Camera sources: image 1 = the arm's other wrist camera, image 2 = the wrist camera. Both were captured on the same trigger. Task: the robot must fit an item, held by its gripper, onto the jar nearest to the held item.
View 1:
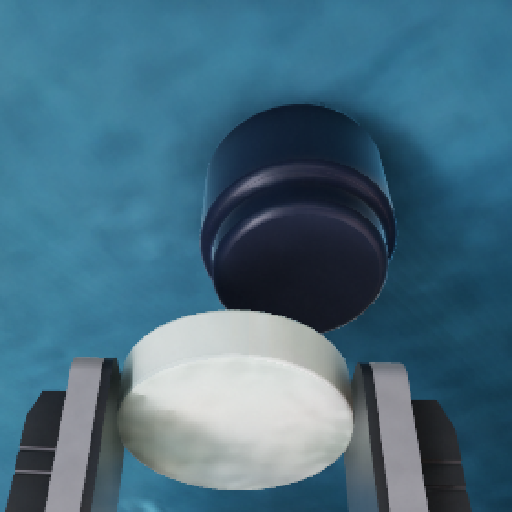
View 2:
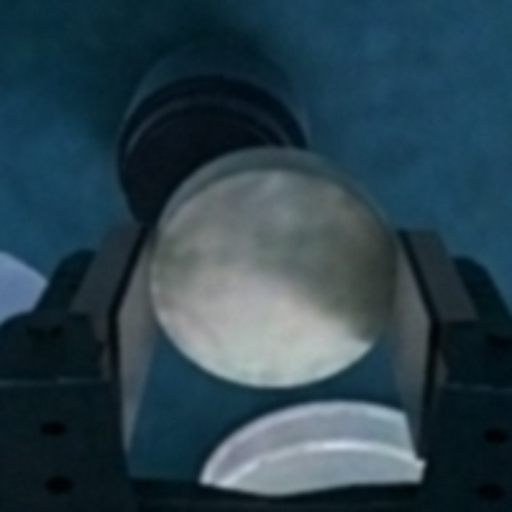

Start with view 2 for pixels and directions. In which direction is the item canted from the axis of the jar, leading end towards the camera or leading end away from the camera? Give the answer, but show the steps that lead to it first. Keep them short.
If it were straight, the item would be seen about 31° from end-on
It's seen about 27° from end-on
Its tail end leans 31 - 27 = 4° towards the camera, so its leading end points away from the camera
Answer: Away
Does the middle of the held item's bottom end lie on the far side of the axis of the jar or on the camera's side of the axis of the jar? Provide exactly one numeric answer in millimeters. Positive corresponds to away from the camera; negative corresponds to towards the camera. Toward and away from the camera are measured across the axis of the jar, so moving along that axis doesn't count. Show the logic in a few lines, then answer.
View 2: leading end at x=273, y=256, jar at x=209, y=191
View 1: leading end at x=233, y=385, jar at x=298, y=278
Let g be the gap along the axis, d the offset away from view 2's camera, and s the offset to the right in view 2
s ≈ 12.4 mm
In view 2 it looks 9.5 mm out along the axis: 0.46 g + 0.88 d - 0.06 s = 9.5
In view 1 it looks 17.6 mm out along the axis: 0.64 g - 0.75 d - 0.14 s = 17.6
Solving: g = 27.2 mm, d = -2.6 mm
Answer: -2.6
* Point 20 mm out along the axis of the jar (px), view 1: x=303, y=350
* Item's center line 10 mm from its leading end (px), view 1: x=232, y=432
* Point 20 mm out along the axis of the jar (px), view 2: x=202, y=243
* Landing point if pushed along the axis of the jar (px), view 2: x=274, y=184
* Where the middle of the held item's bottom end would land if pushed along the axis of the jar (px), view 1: x=235, y=285
